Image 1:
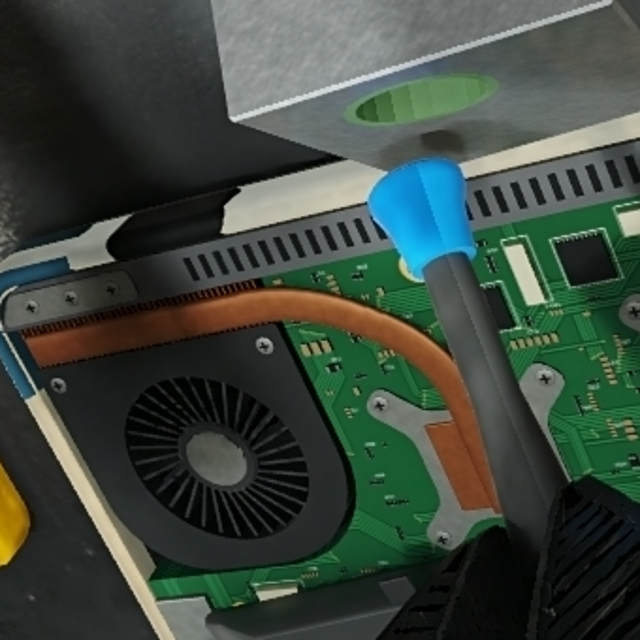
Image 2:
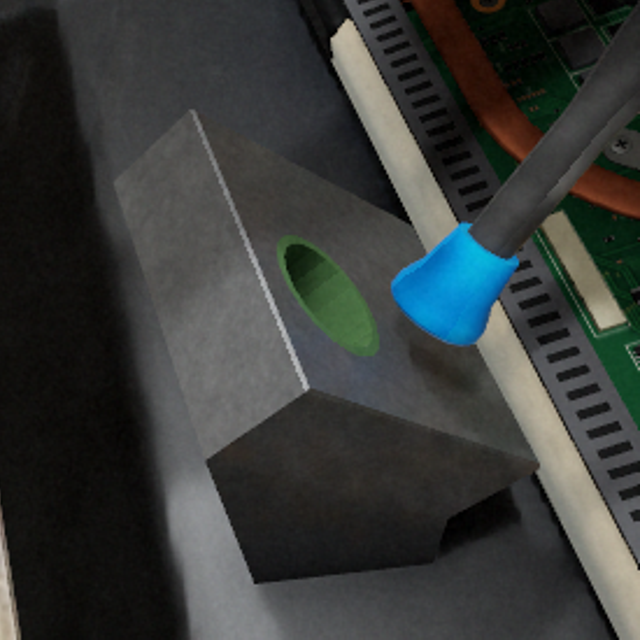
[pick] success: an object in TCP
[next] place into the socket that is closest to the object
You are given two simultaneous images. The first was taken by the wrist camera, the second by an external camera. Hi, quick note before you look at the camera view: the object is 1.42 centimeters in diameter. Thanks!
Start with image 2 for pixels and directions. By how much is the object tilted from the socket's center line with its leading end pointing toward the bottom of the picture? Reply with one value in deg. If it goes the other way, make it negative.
15
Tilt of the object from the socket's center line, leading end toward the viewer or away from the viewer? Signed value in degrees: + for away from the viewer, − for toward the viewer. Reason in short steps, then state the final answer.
If it were straight, the object would be seen about 72° from end-on
It's seen about 71° from end-on
Its tail end leans 72 - 71 = 1° toward the viewer, so its leading end points away from the viewer
Answer: 1
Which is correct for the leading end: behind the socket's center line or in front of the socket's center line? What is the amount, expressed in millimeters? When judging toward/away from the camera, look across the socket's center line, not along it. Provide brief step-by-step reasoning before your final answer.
Image 2: leading end at (429, 316), socket at (328, 294)
Image 1: leading end at (412, 180), socket at (421, 101)
Let g be the gap along the axis, d the offset away from image 2's camera, and s the offset downward in image 2
s ≈ 10.9 mm
In image 2 it looks 9.2 mm out along the axis: 0.93 g + 0.37 d - 0.01 s = 9.2
In image 1 it looks -3.7 mm across the axis (right is positive): 0.76 d - 0.65 s = -3.7
Solving: g = 8.2 mm, d = 4.5 mm
Answer: 4.5 mm behind
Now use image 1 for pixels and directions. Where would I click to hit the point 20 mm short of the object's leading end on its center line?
(460, 305)
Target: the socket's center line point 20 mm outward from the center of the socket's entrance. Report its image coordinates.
(451, 242)
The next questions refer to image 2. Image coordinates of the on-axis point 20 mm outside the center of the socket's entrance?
(440, 212)
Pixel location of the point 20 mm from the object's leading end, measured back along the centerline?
(520, 206)
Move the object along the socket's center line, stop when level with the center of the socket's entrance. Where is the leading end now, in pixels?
(383, 347)
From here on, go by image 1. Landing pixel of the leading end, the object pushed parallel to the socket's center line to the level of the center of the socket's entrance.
(401, 125)
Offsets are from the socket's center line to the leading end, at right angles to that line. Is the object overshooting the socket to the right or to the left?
left
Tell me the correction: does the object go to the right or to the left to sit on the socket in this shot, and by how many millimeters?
To the right, 3.6 millimeters
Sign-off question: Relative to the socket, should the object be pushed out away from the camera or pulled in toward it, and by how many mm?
In toward the camera, 11.2 mm
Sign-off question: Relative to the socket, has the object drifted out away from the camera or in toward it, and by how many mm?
Out away from the camera, 11.2 mm
